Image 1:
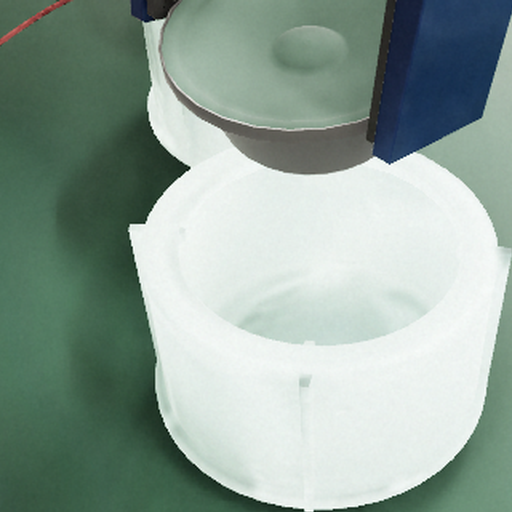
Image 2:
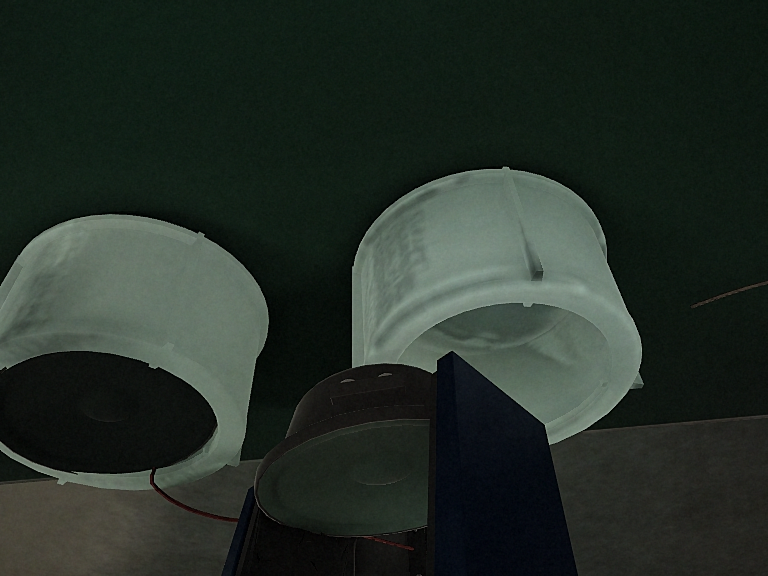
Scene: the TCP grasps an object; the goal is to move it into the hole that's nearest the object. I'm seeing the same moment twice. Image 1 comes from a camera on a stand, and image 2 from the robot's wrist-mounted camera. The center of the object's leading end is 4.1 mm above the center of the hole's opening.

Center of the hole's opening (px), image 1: (321, 237)
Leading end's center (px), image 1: (316, 119)
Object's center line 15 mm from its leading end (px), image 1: (308, 53)
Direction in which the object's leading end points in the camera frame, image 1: [0.00, 0.56, 0.83]
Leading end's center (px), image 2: (374, 402)
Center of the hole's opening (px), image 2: (500, 382)
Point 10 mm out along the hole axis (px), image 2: (508, 419)
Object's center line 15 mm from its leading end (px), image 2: (382, 465)
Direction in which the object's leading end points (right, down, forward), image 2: [-0.12, -0.73, 0.67]
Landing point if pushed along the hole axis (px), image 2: (373, 388)
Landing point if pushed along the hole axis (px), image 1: (316, 137)
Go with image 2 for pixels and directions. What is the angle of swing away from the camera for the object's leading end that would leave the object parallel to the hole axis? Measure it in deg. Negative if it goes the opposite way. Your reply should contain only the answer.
5
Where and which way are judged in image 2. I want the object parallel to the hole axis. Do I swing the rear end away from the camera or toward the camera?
Toward
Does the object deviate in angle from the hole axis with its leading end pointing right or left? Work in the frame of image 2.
Left
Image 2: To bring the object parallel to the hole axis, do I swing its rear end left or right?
Left
